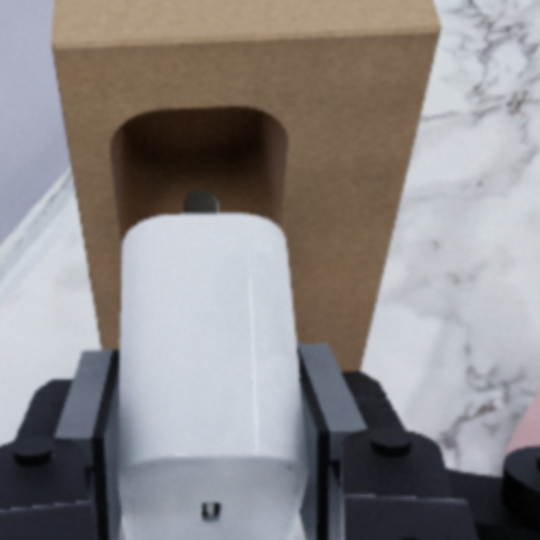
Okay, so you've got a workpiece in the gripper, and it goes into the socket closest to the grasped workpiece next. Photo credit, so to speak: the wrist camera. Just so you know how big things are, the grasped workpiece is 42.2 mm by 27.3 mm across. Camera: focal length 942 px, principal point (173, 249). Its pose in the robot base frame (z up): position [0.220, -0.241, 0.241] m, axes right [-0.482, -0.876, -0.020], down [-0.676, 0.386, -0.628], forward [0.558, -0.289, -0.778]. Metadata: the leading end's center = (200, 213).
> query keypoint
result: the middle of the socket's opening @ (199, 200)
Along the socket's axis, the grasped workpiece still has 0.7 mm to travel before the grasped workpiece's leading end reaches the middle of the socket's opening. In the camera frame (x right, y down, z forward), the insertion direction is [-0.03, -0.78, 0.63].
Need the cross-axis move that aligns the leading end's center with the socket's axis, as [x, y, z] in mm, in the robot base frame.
[0.0, 0.1, 3.1]
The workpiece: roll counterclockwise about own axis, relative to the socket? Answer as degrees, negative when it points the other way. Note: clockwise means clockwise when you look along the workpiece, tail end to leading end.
-1.3
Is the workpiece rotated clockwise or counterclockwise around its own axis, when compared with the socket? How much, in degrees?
Clockwise, 1.3 degrees
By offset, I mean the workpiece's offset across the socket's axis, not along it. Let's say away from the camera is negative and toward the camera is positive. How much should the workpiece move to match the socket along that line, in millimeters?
+3.1 mm
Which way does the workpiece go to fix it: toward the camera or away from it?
Toward the camera, 3.1 mm.
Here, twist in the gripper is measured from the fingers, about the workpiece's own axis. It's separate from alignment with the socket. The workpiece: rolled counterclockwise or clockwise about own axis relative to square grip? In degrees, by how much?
Clockwise, 1.4 degrees
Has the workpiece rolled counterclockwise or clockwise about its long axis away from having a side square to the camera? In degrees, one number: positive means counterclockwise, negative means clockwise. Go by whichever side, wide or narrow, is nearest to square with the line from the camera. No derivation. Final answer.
-2.3
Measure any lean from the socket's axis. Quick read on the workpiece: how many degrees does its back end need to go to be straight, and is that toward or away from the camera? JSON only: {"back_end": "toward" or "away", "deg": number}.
{"back_end": "toward", "deg": 3.3}
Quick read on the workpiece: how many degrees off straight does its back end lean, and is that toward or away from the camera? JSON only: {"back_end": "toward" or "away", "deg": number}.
{"back_end": "away", "deg": 3.3}
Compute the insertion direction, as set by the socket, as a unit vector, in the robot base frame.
[0.89, -0.45, 0.00]
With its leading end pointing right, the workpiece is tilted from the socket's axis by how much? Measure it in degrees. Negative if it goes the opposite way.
1.2
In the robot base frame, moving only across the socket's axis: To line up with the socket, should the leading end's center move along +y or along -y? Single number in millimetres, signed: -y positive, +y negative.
-0.1
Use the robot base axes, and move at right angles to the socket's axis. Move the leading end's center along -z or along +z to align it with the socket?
+z
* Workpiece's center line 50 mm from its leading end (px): (209, 465)
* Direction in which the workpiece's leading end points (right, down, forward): [-0.01, -0.81, 0.58]
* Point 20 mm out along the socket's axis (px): (205, 286)
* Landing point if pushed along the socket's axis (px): (199, 211)
